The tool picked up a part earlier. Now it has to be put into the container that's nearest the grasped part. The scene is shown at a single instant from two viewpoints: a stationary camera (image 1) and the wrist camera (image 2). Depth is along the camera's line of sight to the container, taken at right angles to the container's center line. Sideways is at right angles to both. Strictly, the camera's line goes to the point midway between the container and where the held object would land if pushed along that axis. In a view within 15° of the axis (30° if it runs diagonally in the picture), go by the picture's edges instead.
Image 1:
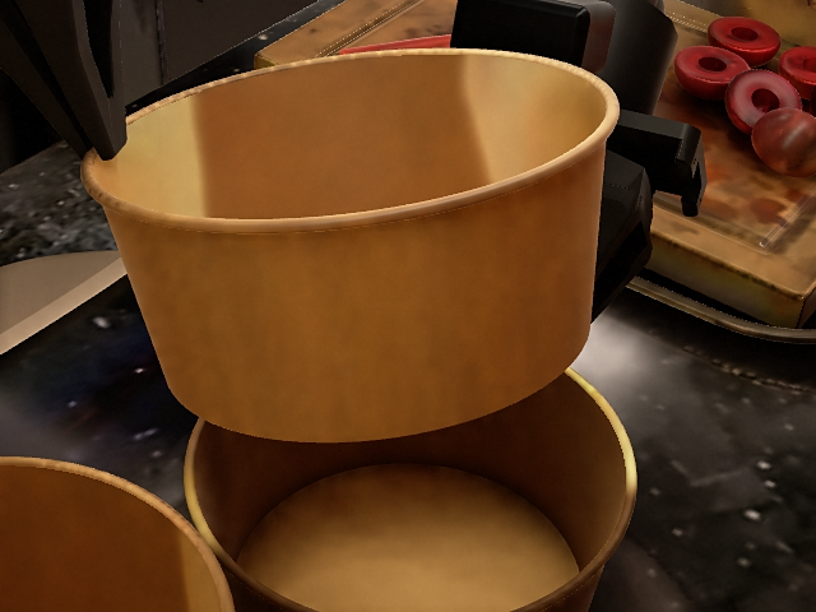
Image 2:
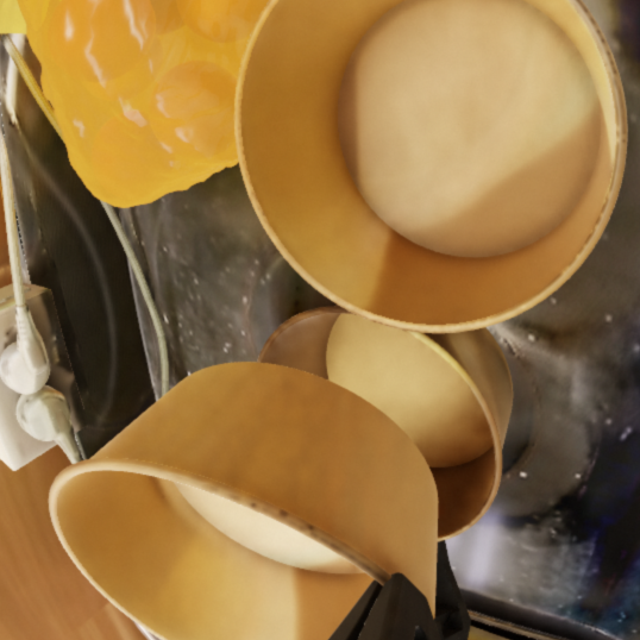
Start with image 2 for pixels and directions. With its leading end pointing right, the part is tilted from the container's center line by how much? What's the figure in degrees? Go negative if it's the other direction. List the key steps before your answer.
Leading end at [289, 483]
50 mm back along its center line: [241, 584]
If it were straight, that would be at [208, 564]
The difference has a component of 37.8 px right
At about 2.89 px/mm, that's 37.8 / 2.89 = 13.1 mm
Its rear end leans asin(13.1 / 50) = 15° that way, so its leading end points left
So: -15
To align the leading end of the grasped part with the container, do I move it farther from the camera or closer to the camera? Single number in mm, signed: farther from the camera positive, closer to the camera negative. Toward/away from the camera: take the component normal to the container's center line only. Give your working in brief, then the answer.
Image 2: leading end at [289, 483], container at [363, 440]
Image 1: leading end at [377, 336], container at [411, 456]
Let g be the gap along the axis, d the offset away from image 2's camera, and s the offset to the right in image 2
s ≈ -10.9 mm
In image 2 it looks 33.1 mm out along the axis: 0.72 g + 0.69 d + 0.02 s = 33.1
In image 1 it looks -10.5 mm across the axis (right is positive): 0.94 d - 0.34 s = -10.5
Solving: g = 60.8 mm, d = -15.1 mm
So: 15.1
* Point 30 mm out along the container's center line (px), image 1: [413, 384]
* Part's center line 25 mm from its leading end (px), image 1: [366, 254]
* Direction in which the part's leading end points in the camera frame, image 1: [0.11, 0.90, 0.41]
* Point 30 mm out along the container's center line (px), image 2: [332, 475]
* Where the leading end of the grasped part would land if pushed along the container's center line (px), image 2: [362, 409]
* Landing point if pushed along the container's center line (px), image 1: [375, 490]
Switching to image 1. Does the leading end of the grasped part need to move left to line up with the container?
No
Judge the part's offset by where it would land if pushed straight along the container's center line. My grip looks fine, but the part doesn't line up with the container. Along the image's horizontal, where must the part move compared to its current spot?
To the right of it.
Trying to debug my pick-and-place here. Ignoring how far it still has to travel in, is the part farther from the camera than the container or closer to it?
Closer
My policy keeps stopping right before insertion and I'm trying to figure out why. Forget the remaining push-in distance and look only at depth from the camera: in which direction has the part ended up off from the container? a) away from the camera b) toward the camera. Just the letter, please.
b
